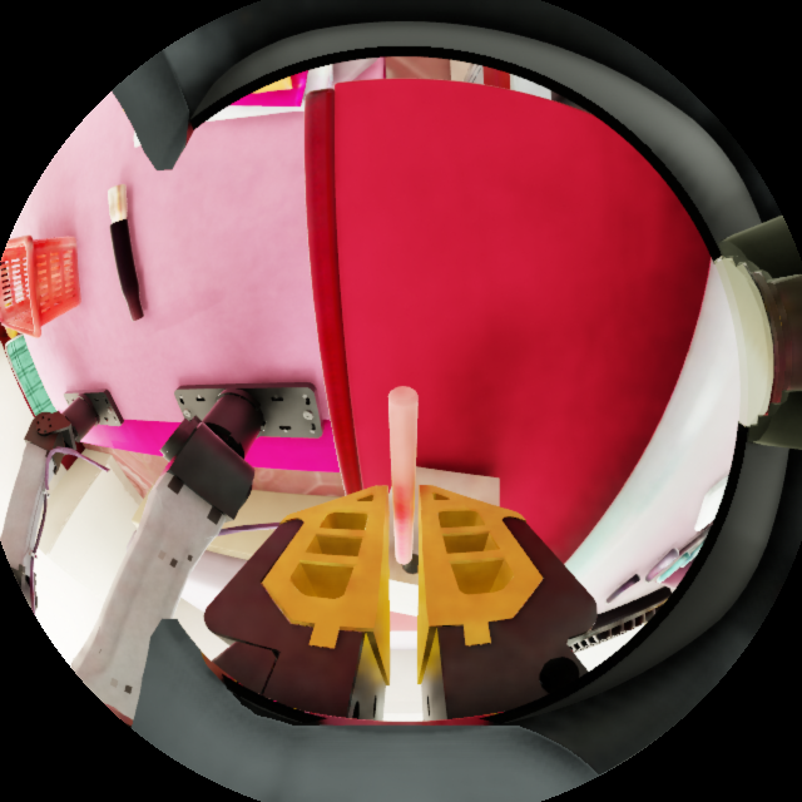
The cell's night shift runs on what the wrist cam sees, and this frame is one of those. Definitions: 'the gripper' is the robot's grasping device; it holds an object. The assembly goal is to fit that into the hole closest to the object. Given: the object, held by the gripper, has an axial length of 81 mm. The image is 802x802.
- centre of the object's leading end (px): x=403, y=557
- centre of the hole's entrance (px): x=412, y=563
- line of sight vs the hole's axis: 24 degrees
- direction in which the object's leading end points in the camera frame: [0.01, 0.84, 0.54]
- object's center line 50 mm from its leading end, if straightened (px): x=404, y=485
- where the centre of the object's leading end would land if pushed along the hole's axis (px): x=403, y=562
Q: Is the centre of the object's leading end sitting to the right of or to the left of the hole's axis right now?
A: left
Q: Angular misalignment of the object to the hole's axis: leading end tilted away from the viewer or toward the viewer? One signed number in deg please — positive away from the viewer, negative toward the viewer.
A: -1
